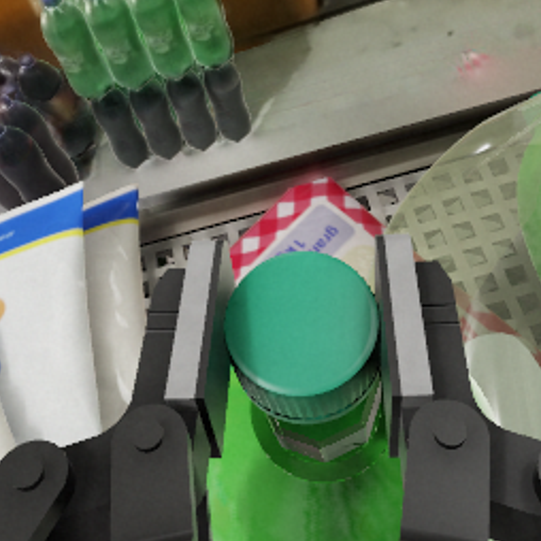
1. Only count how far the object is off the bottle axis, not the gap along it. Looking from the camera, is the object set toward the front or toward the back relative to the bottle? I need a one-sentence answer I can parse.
It is set toward the back.
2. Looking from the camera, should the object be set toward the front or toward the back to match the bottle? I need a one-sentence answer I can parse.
It should be set toward the front.
